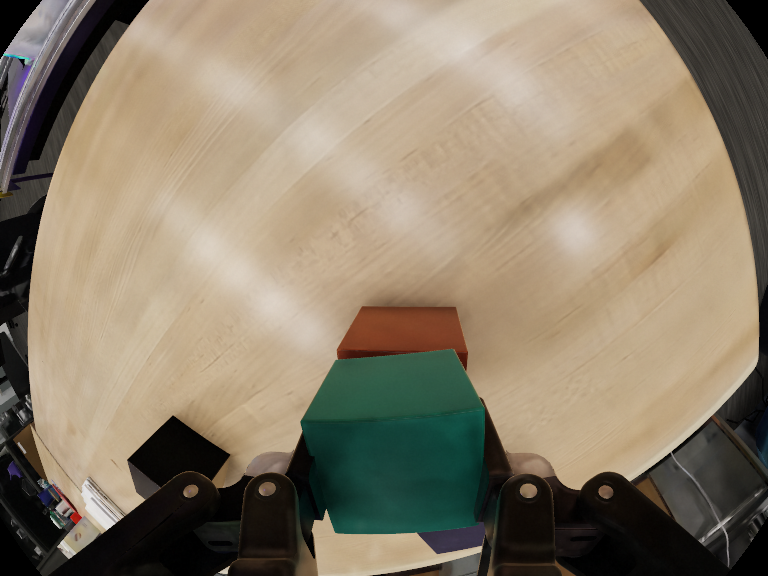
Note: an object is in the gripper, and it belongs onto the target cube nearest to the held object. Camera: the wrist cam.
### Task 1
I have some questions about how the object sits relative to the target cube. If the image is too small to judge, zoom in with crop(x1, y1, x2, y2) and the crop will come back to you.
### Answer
crop(250, 280, 510, 540)
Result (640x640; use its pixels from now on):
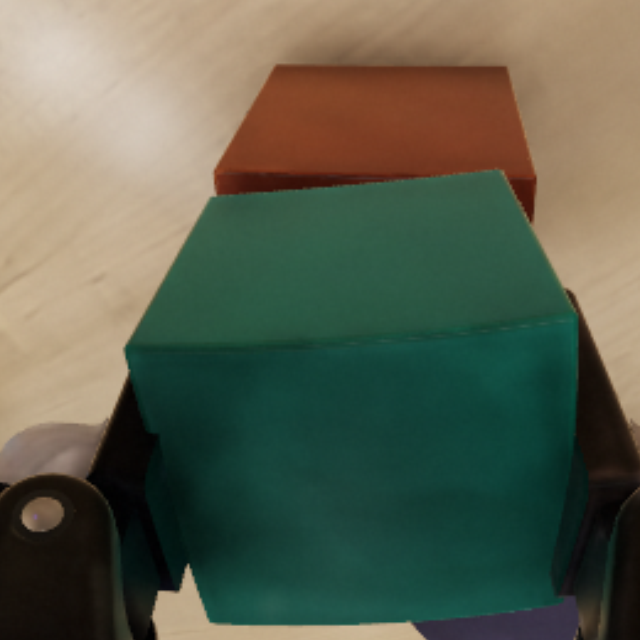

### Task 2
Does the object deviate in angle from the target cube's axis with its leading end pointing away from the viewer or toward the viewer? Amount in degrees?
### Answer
Away, 9 degrees

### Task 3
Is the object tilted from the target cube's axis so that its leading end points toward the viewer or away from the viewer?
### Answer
Away

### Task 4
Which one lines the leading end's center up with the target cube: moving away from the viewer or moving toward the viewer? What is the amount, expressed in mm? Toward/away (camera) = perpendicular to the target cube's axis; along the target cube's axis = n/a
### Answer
Away, 2.6 mm

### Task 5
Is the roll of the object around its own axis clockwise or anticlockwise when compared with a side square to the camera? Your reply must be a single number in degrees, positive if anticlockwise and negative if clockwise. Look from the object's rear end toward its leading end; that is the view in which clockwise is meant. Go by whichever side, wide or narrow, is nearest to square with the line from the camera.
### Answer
+7

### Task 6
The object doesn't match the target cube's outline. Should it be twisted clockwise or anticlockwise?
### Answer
clockwise

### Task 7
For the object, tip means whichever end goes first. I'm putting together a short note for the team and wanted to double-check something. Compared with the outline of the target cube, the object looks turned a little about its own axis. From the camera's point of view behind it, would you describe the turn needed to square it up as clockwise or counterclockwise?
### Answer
Clockwise

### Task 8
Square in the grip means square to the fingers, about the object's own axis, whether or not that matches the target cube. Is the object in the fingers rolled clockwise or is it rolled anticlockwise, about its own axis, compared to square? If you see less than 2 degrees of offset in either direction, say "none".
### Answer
Anticlockwise

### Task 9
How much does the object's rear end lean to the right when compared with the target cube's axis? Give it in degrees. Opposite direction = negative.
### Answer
+3

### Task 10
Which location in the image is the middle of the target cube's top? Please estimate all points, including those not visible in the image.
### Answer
[374, 307]

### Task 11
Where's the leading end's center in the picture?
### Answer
[369, 313]

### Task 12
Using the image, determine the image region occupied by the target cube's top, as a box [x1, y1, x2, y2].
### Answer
[210, 168, 539, 413]

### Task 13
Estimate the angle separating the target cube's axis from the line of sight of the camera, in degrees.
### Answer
38 degrees

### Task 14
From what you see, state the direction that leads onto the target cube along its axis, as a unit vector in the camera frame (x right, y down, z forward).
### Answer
[0.13, -0.28, 0.95]

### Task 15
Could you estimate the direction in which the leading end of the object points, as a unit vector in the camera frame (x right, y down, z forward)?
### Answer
[0.06, -0.13, 0.99]

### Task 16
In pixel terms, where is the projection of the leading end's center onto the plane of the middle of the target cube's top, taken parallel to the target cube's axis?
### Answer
[372, 294]

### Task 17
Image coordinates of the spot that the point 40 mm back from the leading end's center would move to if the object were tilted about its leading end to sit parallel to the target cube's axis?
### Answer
[339, 514]

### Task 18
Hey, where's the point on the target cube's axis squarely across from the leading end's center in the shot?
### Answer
[371, 326]

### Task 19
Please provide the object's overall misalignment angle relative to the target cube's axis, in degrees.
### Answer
10 degrees
